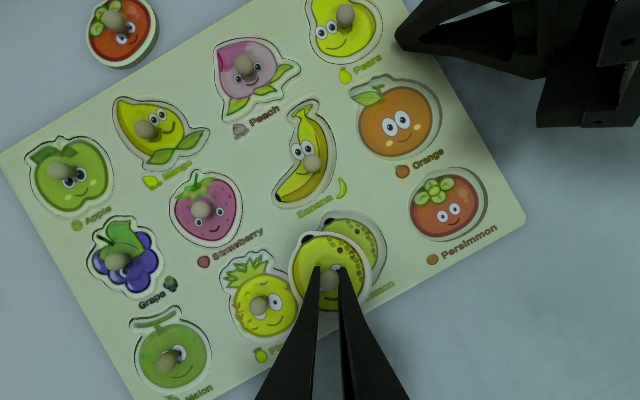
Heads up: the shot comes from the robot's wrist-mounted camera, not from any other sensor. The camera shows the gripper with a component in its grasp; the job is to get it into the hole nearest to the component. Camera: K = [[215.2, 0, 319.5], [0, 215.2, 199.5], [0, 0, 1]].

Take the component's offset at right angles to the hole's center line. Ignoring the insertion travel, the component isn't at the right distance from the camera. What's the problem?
It's too far from the camera.

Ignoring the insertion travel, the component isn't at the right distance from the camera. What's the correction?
Bring it closer to the camera.

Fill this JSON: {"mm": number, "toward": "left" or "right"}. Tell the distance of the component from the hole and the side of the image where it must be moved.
{"mm": 15.9, "toward": "right"}

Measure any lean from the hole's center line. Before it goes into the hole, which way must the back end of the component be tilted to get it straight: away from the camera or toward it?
The back end must be tilted 4° away from the camera.
